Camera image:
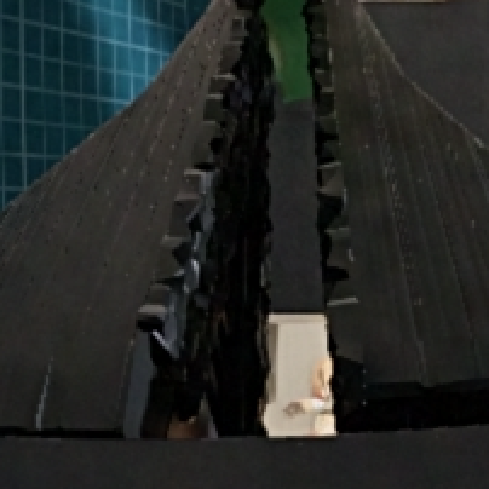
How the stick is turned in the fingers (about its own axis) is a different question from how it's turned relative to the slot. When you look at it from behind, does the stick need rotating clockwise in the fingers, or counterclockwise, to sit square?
clockwise
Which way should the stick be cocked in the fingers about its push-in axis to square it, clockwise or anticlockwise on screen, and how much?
clockwise, 9°
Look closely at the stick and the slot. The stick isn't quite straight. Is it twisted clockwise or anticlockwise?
anticlockwise
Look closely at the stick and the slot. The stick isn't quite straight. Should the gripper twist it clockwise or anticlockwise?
clockwise
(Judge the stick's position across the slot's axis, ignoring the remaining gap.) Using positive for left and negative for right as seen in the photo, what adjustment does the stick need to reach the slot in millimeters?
+3 mm
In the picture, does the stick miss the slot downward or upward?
It misses upward in the picture.
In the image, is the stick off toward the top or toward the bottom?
Top
